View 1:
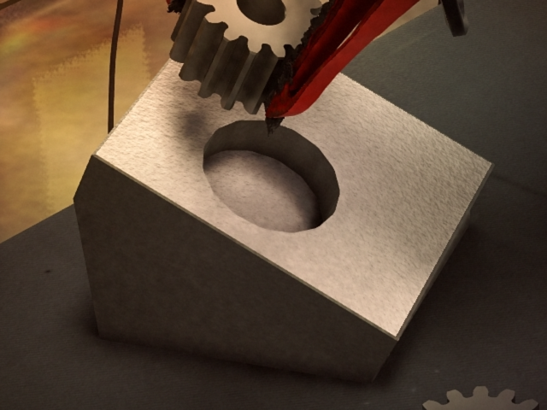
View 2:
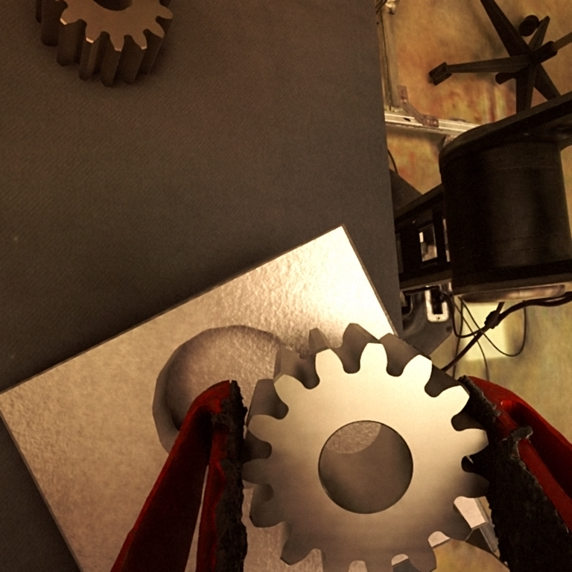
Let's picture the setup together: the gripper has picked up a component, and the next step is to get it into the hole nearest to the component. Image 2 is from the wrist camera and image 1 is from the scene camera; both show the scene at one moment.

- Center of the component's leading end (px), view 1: (234, 63)
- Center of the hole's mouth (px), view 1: (271, 174)
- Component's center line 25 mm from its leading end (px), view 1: (261, 6)
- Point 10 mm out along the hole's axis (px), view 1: (282, 154)
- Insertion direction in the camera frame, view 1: [-0.33, 0.62, 0.71]
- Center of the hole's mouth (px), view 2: (235, 407)
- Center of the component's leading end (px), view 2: (346, 418)
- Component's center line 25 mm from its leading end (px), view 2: (365, 466)
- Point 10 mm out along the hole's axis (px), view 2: (230, 419)
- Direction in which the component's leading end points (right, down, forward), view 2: [0.00, -0.04, 1.00]
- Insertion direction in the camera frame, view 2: [0.01, -0.04, 1.00]
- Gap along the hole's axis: 25.4 mm
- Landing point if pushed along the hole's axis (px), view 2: (335, 389)
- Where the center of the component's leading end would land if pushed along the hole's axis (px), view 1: (208, 117)
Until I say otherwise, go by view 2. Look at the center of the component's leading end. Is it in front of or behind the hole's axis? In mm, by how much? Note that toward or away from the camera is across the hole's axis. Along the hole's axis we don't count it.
In front, 6.2 mm
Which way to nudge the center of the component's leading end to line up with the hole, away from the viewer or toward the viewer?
Away
